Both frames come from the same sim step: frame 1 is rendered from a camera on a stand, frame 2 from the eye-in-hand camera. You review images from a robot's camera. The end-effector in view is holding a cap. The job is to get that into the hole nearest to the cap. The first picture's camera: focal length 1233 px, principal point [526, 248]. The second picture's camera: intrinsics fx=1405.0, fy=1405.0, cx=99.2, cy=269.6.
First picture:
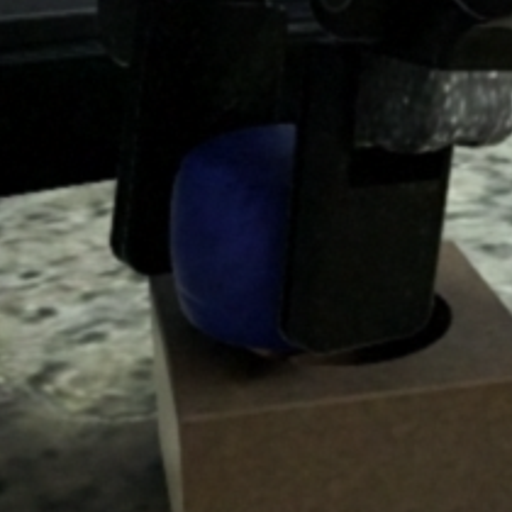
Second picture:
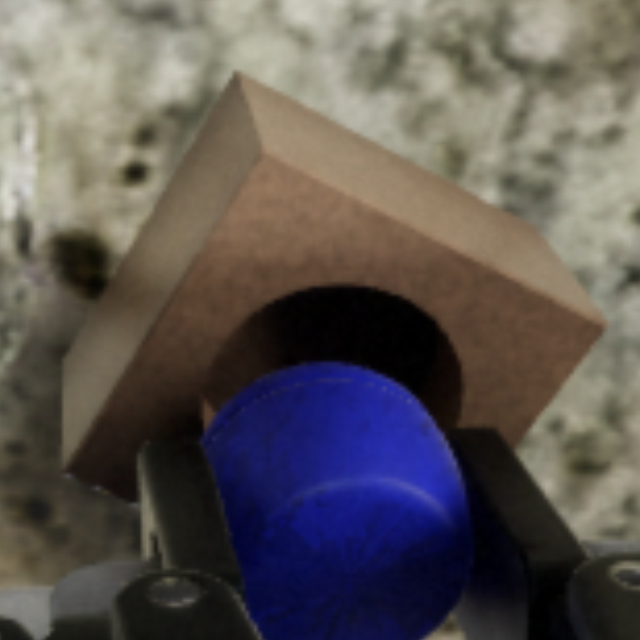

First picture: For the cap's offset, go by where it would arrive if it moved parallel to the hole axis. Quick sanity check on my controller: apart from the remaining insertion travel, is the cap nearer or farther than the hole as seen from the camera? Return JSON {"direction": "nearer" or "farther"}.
{"direction": "nearer"}
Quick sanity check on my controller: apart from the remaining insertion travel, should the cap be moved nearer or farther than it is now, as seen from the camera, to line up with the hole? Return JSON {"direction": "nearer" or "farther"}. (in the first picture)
{"direction": "farther"}
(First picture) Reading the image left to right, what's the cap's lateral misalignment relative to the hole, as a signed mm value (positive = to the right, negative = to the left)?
-6.7 mm
